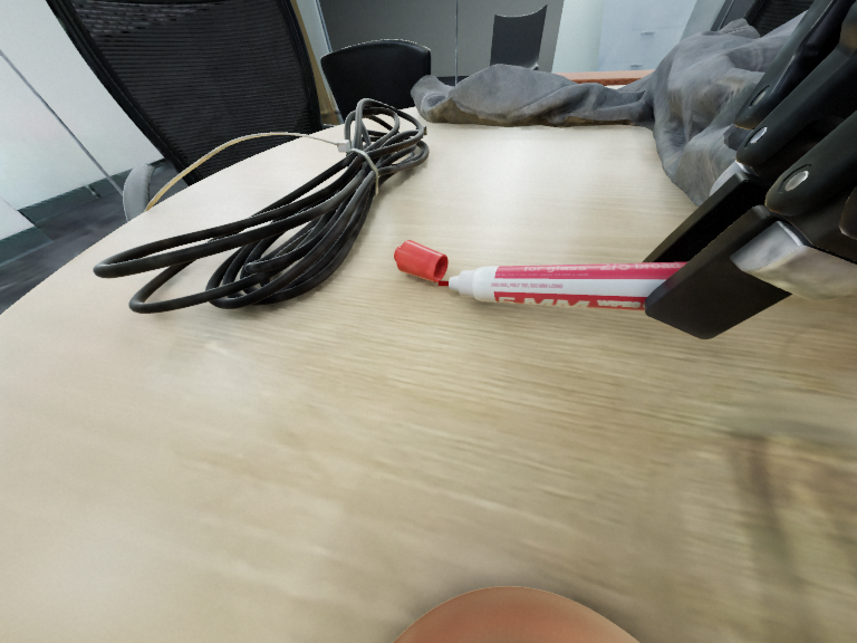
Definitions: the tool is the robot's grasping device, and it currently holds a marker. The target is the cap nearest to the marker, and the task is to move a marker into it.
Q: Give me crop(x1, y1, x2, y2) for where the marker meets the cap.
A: crop(380, 210, 500, 330)
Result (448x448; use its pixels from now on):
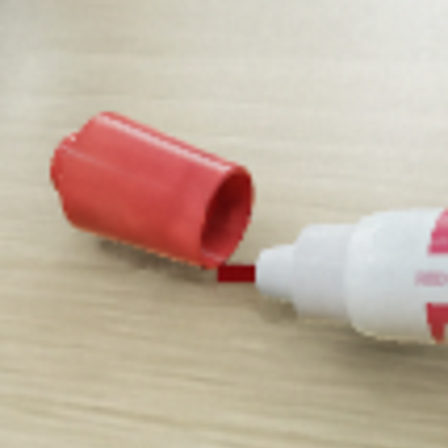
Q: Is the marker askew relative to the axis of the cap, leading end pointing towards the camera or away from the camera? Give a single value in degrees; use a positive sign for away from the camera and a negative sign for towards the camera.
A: 2
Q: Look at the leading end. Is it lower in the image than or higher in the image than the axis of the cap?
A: Lower
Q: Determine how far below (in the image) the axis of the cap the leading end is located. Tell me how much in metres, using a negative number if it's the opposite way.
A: 0.0072
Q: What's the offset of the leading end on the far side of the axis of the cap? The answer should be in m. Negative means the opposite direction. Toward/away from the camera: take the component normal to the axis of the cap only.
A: -0.0033
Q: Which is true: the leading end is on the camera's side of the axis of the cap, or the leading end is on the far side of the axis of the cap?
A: Camera's side
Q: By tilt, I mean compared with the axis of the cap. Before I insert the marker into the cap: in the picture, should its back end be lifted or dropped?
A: Dropped
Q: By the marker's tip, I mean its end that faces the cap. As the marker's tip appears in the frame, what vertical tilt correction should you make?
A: Tip tilted up
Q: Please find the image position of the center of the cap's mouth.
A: (226, 219)
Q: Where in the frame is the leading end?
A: (220, 272)
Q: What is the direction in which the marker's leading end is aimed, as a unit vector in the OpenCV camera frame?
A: [-0.87, -0.09, 0.49]
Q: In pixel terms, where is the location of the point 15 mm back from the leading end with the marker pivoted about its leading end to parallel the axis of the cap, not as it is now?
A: (315, 309)
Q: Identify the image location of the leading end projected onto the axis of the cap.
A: (248, 227)
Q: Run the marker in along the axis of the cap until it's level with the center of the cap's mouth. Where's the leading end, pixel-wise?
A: (198, 264)
